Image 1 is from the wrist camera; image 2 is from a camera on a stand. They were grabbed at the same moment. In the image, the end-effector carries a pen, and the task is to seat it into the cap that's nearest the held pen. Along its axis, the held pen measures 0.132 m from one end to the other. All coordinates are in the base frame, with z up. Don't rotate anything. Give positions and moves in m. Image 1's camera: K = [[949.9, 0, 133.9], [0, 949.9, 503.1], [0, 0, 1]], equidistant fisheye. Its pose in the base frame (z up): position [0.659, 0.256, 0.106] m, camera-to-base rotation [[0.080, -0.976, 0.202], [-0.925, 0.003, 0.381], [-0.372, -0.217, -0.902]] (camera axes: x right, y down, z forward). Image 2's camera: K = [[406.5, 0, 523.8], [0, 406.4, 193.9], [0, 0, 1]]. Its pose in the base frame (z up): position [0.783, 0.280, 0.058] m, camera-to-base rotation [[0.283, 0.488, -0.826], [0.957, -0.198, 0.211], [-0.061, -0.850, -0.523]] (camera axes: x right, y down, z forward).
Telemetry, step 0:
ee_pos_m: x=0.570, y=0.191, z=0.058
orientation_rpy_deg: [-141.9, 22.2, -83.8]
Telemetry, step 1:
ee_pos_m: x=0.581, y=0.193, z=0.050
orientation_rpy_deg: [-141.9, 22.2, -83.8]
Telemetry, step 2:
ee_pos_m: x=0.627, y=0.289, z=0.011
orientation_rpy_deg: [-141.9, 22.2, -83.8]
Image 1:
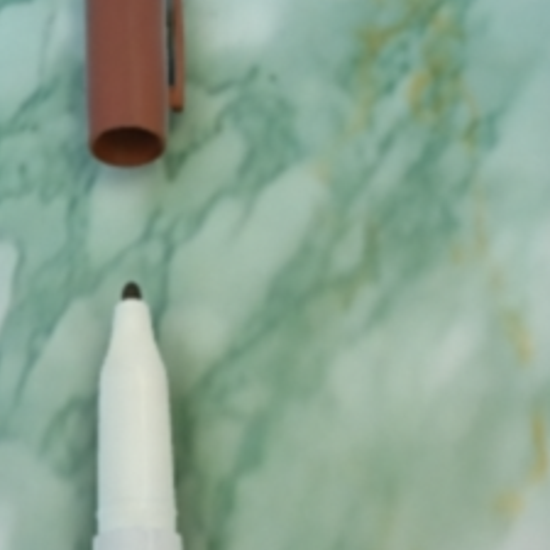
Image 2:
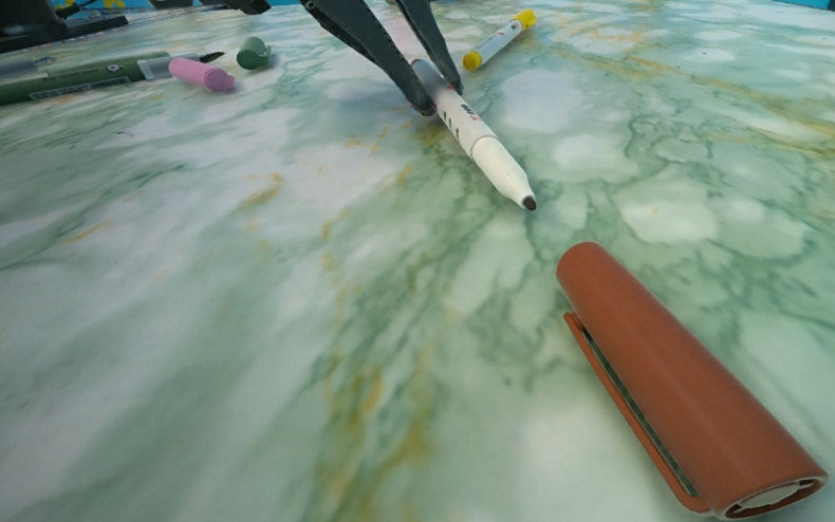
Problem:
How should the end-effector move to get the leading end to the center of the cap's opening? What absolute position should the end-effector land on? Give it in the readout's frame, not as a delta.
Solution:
x=0.648, y=0.291, z=0.011

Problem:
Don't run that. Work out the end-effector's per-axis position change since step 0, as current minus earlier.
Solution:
x=0.057, y=0.098, z=-0.047

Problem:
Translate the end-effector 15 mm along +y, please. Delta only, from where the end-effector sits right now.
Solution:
x=0.000, y=0.015, z=0.000

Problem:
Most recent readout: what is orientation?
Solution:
[-141.9, 22.2, -83.8]
